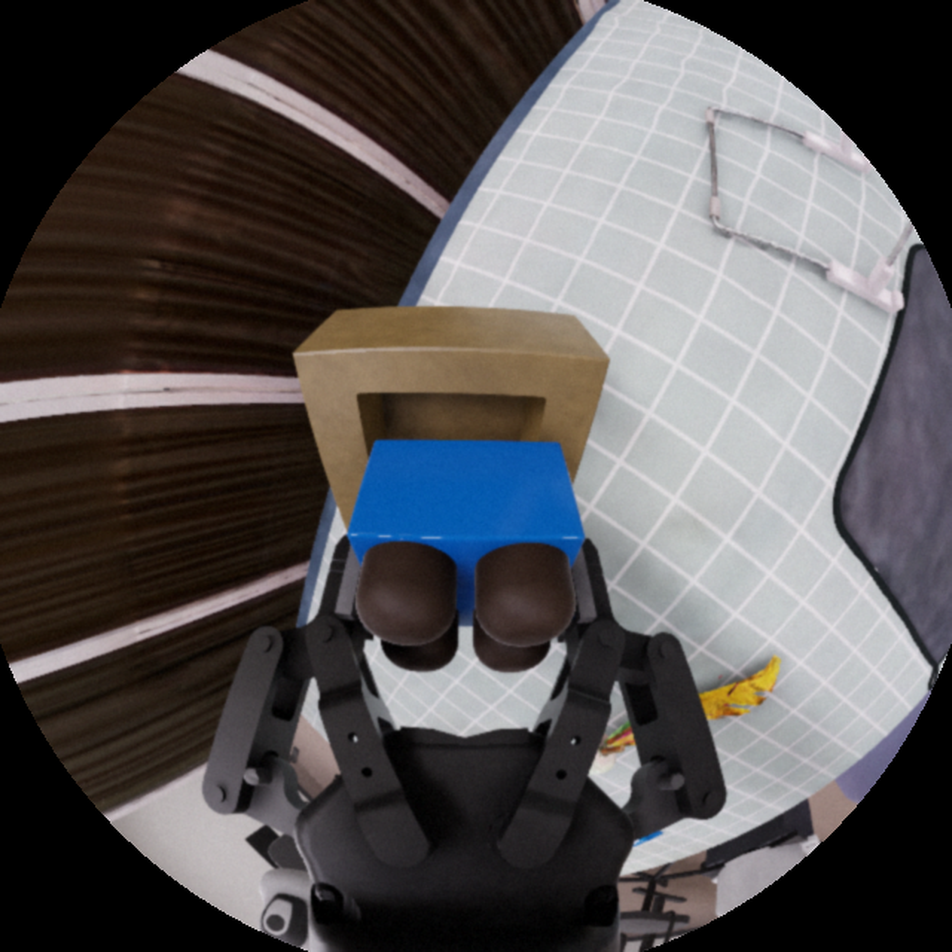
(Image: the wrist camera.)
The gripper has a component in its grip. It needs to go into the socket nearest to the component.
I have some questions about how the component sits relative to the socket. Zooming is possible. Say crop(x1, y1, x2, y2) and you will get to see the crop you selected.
crop(230, 280, 710, 760)
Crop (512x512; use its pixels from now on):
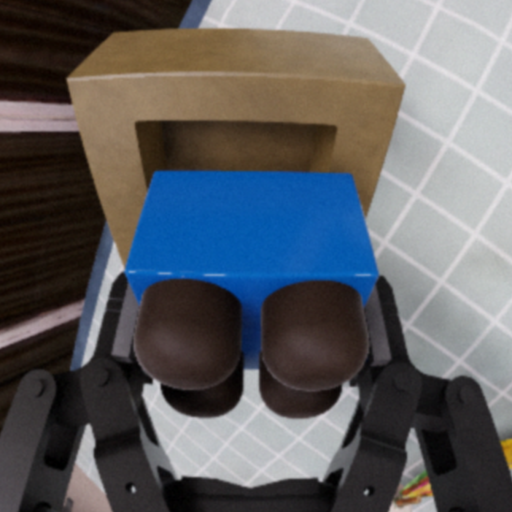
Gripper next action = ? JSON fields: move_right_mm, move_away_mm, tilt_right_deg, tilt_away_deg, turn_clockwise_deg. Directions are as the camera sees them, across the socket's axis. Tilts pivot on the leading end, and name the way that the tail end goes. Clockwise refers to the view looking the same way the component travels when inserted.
{"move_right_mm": -6.6, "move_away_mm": -11.1, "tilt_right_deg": 0, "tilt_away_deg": -1, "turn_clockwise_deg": 1}
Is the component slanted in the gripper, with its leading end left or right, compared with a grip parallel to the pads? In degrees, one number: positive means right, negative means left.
-0.3
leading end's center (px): (252,238)
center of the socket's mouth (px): (235,198)
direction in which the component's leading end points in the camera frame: [-0.01, -0.70, 0.71]
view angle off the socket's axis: 42.3°
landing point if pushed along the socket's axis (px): (252,220)
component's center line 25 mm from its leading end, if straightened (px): (252,297)
